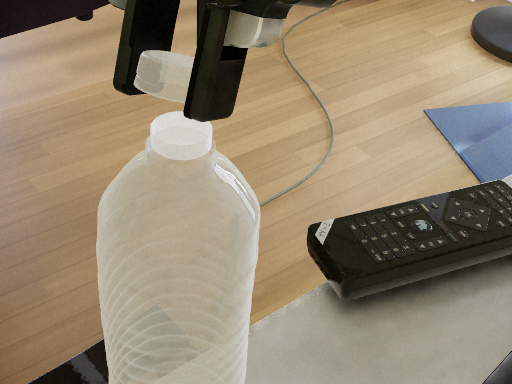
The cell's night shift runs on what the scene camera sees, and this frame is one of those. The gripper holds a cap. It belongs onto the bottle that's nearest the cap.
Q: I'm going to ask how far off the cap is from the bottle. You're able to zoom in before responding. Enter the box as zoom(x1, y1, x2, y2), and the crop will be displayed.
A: zoom(120, 30, 270, 180)
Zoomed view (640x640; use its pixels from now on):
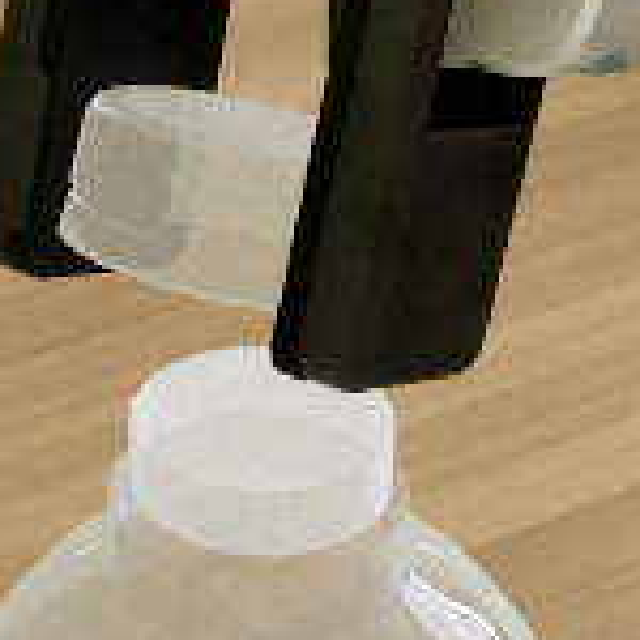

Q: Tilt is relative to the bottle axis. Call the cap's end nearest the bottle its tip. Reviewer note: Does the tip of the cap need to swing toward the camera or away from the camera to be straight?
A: The tip needs to swing 18° away from the camera.

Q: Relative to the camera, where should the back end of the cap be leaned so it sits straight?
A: Toward the camera

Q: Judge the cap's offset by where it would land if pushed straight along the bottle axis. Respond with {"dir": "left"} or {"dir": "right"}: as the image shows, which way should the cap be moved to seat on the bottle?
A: {"dir": "right"}

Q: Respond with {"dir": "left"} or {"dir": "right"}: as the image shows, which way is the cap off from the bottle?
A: {"dir": "left"}

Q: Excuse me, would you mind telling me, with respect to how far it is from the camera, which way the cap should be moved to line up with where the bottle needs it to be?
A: Nearer the camera

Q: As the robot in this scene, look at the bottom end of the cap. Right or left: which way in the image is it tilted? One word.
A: left
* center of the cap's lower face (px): [229, 265]
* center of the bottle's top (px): [262, 415]
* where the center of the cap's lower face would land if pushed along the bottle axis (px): [228, 399]
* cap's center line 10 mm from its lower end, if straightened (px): [230, 155]
